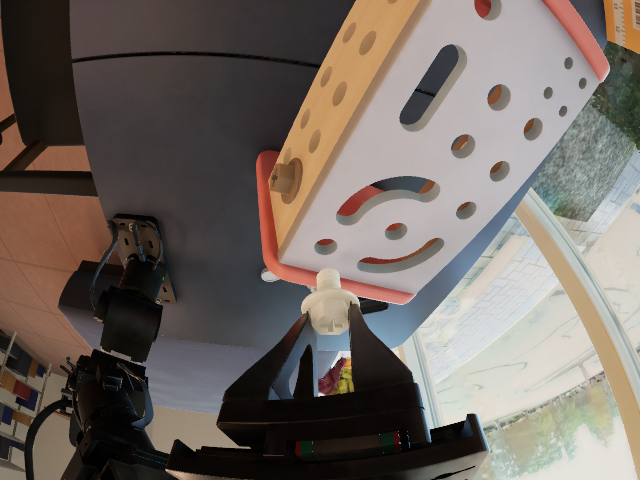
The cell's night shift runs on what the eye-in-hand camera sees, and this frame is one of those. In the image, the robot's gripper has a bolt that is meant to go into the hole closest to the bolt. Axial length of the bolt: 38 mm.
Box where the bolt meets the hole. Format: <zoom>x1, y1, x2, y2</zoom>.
<zoom>240, 220, 370, 350</zoom>
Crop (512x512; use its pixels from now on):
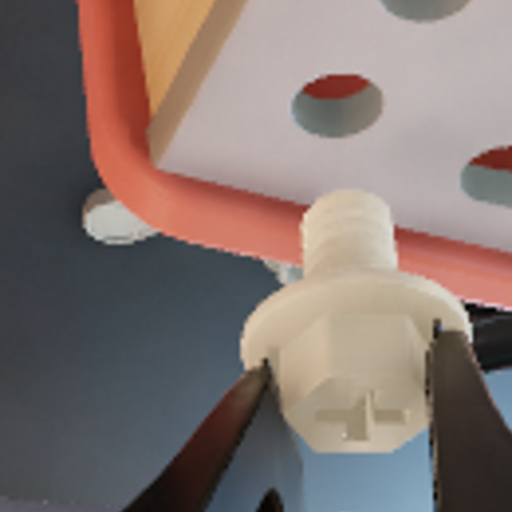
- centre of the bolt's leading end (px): (348, 211)
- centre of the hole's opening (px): (337, 107)
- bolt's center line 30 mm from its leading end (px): (360, 366)
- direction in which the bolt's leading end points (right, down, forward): [-0.04, -0.65, 0.76]
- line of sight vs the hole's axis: 47°
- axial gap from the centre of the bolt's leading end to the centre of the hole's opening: 18.2 mm
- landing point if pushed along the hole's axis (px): (337, 127)
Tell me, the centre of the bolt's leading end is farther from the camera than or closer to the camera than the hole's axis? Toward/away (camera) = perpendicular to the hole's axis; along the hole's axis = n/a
farther
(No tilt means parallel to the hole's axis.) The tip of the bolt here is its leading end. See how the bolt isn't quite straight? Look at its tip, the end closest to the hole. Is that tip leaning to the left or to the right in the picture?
Right
